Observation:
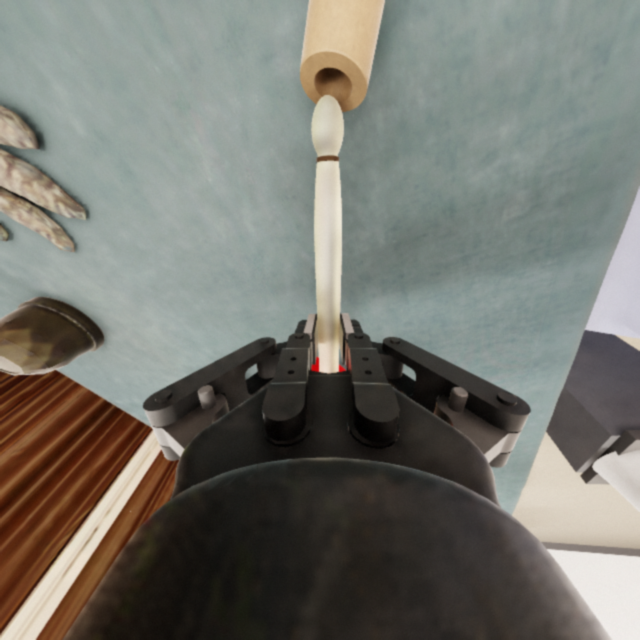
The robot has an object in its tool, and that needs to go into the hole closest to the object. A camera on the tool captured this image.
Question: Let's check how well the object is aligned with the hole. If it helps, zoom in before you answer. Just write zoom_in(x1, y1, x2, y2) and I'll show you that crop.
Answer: zoom_in(220, 10, 420, 210)
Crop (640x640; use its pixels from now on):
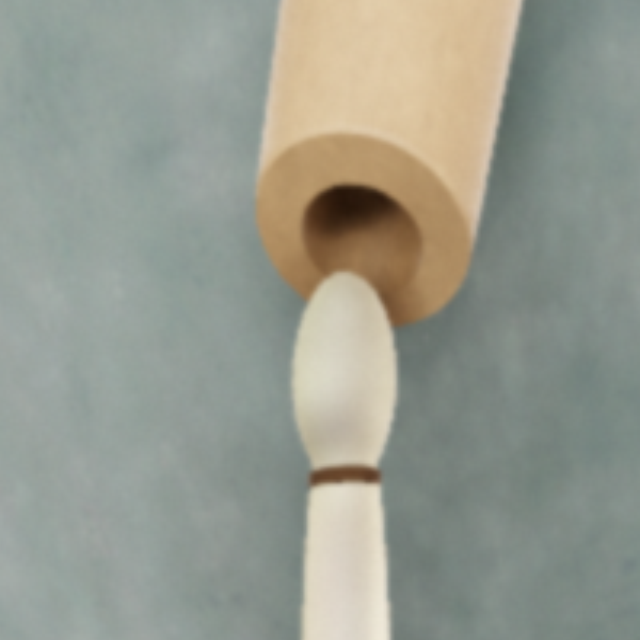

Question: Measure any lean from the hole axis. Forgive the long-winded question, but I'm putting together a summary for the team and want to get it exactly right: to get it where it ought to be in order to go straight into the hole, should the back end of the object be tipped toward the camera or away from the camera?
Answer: Toward

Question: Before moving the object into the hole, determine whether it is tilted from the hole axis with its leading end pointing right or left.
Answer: Left

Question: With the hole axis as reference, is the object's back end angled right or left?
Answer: Right

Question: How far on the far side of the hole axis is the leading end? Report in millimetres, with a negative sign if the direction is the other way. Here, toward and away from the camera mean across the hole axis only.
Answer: 3.1

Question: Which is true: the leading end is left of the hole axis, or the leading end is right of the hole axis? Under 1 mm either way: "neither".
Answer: Left

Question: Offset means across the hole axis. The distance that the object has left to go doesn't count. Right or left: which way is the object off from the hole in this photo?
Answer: It's off to the left.

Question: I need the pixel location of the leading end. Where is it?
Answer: (343, 274)

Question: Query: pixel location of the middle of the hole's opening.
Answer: (362, 244)

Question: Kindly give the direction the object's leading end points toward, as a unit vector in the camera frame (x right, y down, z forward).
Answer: [-0.03, -0.86, -0.51]

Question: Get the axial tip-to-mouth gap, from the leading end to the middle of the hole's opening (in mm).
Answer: 1.6 mm

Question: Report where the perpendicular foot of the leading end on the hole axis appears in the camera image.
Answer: (359, 259)

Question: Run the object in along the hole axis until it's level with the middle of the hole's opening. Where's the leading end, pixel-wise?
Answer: (346, 259)
